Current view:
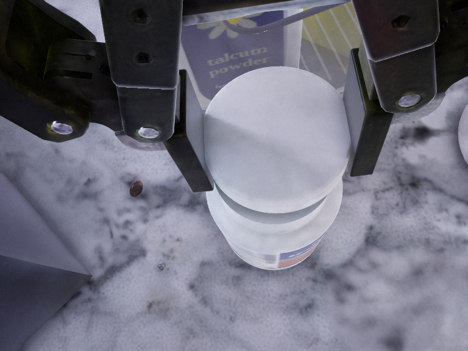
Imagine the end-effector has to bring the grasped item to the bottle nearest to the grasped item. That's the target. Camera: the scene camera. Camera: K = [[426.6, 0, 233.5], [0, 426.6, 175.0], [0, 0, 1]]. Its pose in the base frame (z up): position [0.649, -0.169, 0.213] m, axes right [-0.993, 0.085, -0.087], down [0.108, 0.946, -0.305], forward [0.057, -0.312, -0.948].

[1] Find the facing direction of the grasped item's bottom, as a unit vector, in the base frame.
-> [-0.03, 0.06, -1.00]
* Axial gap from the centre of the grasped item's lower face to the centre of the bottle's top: 2 mm
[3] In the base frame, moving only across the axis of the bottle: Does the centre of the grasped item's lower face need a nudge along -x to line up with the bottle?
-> No
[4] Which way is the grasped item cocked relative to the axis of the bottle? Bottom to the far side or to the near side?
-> Near side
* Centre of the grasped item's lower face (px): (276, 144)
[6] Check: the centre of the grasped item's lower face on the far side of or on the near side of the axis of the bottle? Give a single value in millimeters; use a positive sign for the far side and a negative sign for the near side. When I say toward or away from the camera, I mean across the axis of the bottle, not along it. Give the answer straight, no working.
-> 5
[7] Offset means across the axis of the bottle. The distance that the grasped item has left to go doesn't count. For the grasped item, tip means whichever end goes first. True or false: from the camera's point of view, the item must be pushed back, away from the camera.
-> False
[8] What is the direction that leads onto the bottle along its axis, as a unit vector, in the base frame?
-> [0.00, 0.00, -1.00]
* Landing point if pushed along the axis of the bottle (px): (276, 147)
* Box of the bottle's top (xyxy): [211, 106, 336, 224]
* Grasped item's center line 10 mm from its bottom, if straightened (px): (276, 132)
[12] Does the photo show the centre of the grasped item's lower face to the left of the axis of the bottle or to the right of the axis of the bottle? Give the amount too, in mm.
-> 1 mm right
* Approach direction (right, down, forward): [0.09, 0.30, 0.95]
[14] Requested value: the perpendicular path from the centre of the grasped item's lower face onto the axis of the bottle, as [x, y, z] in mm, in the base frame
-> [1.7, 5.3, 0.0]
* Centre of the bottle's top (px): (273, 162)
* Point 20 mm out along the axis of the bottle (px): (272, 139)
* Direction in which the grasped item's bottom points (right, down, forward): [0.12, 0.36, 0.92]
